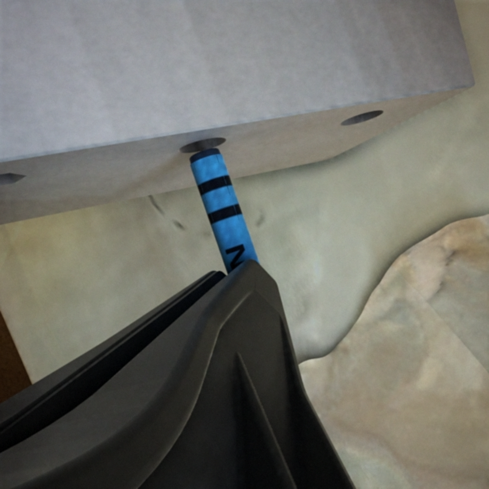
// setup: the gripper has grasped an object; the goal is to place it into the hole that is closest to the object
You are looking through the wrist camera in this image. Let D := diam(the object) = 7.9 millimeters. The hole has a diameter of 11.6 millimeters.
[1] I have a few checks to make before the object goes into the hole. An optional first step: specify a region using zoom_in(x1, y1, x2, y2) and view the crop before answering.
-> zoom_in(110, 110, 300, 300)
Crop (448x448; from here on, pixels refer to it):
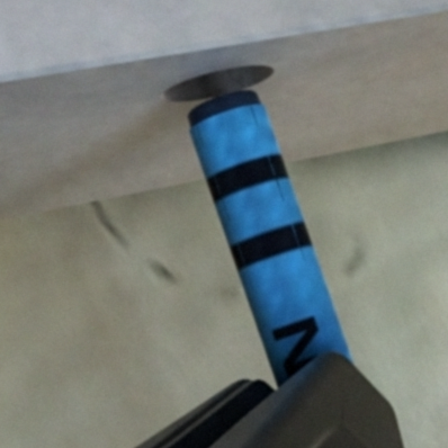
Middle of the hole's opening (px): [217, 84]
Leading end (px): [221, 101]
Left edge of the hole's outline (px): [161, 98]
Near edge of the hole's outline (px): [214, 71]
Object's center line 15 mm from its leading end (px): [270, 244]
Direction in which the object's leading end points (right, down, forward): [-0.33, -0.94, 0.01]
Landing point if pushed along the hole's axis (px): [216, 83]
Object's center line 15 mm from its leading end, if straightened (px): [257, 248]

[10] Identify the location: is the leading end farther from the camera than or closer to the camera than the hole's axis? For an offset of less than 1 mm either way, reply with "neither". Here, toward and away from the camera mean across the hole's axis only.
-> neither

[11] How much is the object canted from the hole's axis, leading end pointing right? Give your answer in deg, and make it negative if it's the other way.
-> -5

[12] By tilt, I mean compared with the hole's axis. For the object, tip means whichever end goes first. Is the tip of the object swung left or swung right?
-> It's swung left.
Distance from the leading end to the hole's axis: 1 mm
